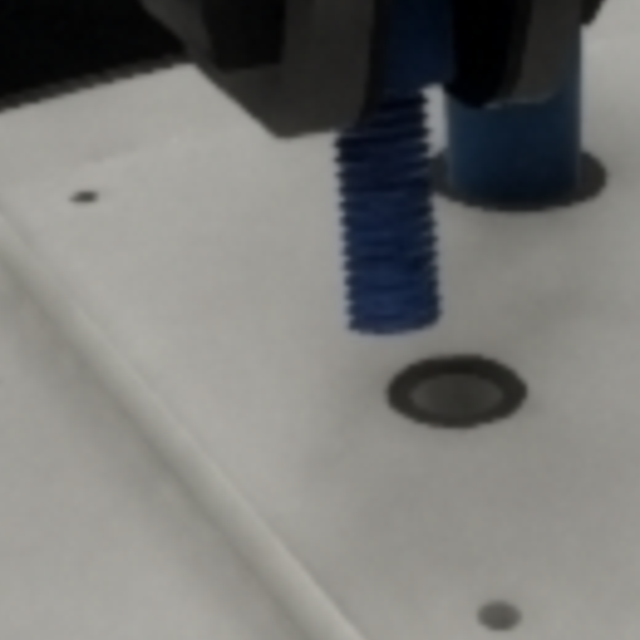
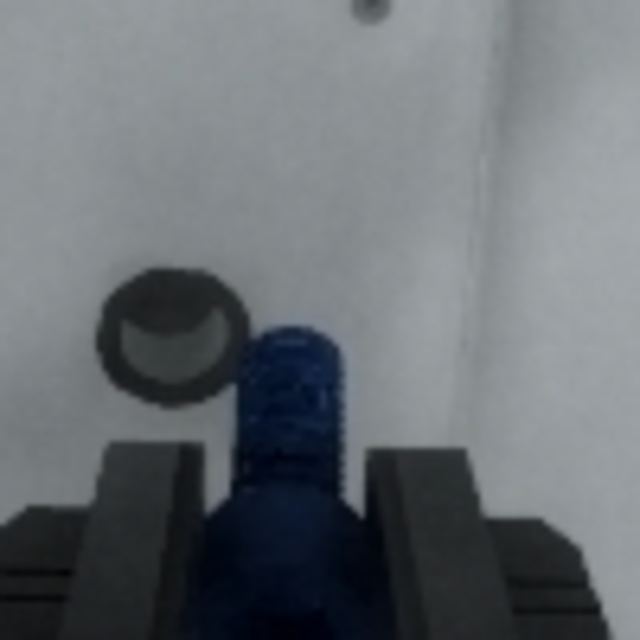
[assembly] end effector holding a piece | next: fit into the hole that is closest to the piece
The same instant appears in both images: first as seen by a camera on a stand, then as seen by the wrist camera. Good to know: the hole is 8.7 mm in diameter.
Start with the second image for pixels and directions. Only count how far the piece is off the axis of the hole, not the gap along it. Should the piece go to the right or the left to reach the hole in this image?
The left
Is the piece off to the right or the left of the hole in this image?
The right
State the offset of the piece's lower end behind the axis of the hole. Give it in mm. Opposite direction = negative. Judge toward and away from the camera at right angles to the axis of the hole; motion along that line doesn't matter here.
-1
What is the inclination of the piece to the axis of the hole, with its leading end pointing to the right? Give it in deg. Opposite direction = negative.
+9.7
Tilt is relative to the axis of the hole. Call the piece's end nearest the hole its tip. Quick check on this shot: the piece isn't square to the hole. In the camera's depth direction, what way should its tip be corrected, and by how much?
Away from the camera, 12.9°
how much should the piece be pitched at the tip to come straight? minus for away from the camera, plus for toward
-12.9°
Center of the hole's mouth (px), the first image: (456, 390)
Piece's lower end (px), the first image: (394, 323)
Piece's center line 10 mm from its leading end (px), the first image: (387, 208)
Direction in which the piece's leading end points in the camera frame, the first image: [0.09, 0.92, 0.39]
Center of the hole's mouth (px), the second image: (174, 338)
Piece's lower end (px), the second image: (290, 362)
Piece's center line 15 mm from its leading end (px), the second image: (285, 494)
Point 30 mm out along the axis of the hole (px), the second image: (200, 517)
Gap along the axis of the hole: 11 mm
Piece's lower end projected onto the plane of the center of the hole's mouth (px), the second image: (275, 303)
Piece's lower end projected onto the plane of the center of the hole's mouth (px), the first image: (398, 433)
